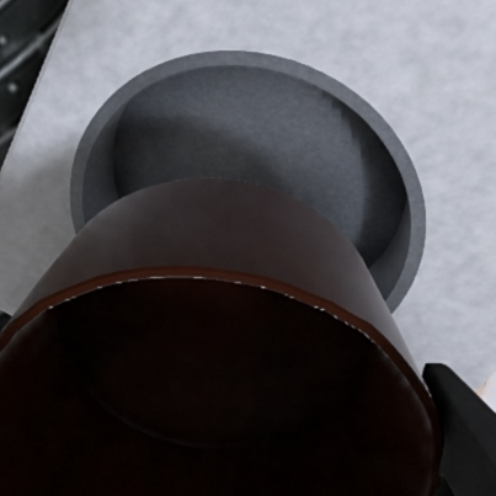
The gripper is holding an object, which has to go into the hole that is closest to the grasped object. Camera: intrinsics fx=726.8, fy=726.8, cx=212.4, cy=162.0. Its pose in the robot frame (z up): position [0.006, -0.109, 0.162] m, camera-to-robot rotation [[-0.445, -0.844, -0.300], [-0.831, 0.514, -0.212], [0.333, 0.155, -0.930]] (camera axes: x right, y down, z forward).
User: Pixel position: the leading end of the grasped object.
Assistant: (213, 319)
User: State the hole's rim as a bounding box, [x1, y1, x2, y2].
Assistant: [82, 65, 410, 356]
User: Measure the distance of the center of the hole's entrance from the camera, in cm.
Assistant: 13.5 cm
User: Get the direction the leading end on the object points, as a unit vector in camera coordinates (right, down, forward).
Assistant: [0.07, -0.43, 0.90]
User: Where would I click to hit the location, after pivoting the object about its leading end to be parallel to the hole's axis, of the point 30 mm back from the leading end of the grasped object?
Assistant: (167, 455)
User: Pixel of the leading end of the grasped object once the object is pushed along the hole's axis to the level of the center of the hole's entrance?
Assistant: (230, 267)
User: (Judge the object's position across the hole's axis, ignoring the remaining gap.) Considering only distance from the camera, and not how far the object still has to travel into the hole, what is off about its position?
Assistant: It is too far from the camera
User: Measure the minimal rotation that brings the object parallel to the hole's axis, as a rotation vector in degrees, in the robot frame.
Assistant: [-7, 3, -2]
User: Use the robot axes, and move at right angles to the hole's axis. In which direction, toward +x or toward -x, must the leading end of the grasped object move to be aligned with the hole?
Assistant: +x
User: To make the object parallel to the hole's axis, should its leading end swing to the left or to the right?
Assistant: right
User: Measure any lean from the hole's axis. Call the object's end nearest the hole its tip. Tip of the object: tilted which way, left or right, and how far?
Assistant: 7.8° to the left
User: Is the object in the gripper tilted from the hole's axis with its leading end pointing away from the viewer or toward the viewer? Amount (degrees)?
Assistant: away, 2.3 deg
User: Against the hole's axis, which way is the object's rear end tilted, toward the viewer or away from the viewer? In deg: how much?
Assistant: toward, 2.3 deg
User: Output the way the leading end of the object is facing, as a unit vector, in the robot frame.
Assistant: [0.06, -0.47, -0.88]
